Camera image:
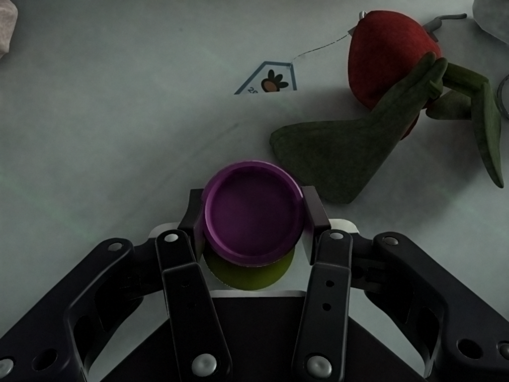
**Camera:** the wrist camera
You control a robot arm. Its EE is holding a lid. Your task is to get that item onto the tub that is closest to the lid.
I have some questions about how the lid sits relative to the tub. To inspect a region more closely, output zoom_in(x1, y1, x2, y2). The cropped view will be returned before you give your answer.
zoom_in(130, 80, 380, 330)
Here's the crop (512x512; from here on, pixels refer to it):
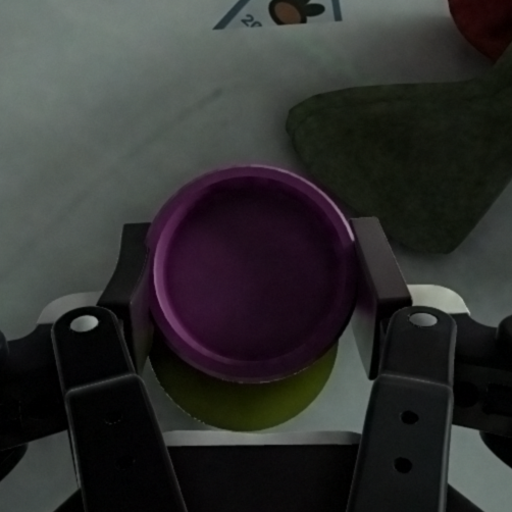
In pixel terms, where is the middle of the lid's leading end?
(250, 273)
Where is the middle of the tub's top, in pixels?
(244, 328)
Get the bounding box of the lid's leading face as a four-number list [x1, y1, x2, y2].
[144, 172, 357, 382]
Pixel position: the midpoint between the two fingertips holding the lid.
(250, 253)
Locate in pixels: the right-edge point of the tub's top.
(340, 330)
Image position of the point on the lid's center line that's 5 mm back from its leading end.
(251, 269)
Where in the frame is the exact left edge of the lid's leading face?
(142, 272)
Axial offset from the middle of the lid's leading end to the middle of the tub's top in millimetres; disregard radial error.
Hard to tell from nearly end-on: about 0 to 15 mm. A side view would settle it.
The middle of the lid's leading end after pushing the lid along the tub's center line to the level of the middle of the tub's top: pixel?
(246, 277)
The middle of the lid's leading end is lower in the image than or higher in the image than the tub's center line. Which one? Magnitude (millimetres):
higher, 12.3 mm
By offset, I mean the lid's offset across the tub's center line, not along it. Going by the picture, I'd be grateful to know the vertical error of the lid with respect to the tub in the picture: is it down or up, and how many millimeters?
Up, 12.3 mm
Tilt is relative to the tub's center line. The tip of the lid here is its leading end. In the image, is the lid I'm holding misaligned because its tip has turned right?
Yes
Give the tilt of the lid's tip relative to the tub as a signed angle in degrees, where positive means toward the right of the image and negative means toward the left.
+10°
